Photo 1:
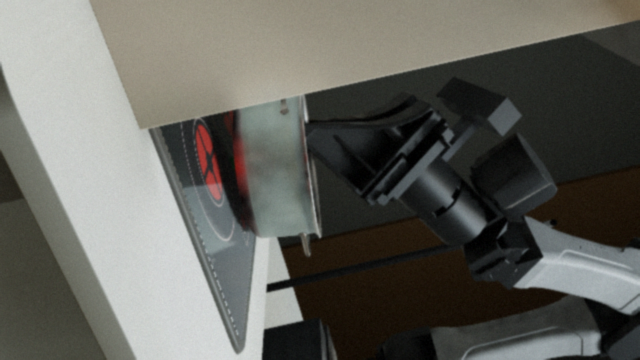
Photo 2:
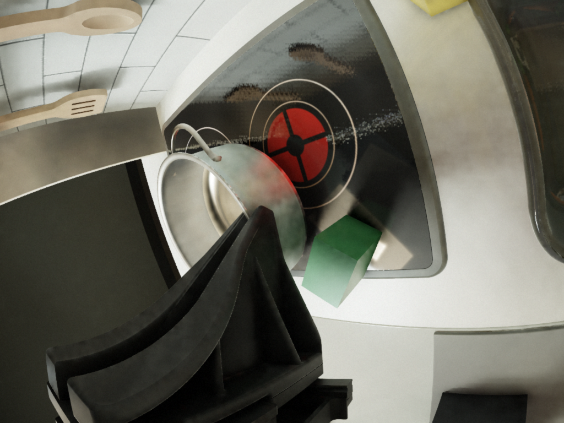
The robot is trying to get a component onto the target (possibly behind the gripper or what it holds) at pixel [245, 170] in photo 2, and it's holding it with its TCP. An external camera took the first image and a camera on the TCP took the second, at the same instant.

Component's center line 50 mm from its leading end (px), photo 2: (204, 237)
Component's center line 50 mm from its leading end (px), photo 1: (308, 160)
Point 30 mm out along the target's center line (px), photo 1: (258, 127)

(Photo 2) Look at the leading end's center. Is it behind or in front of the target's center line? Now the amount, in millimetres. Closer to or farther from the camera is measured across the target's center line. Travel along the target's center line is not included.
In front, 5 mm

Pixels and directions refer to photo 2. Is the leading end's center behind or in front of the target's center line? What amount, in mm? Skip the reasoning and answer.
In front, 5 mm
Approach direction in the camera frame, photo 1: [-0.97, 0.23, 0.07]

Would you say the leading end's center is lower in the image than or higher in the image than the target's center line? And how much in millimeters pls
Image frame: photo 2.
Lower, 32 mm

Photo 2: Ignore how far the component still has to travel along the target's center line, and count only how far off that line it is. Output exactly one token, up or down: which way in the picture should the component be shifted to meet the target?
up
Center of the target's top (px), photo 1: (220, 137)

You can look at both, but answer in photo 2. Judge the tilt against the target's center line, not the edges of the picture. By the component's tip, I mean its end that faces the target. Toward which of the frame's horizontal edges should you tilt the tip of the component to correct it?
Toward the bottom edge

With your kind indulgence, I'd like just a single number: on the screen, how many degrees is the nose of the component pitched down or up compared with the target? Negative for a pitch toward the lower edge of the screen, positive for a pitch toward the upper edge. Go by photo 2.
+7°
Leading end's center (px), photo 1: (244, 168)
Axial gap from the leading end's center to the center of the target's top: 9 mm
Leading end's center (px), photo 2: (253, 208)
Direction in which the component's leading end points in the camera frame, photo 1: [-0.99, 0.12, 0.03]
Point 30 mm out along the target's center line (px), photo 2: (217, 178)
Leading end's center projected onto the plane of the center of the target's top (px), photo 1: (233, 171)
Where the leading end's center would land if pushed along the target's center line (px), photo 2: (261, 205)
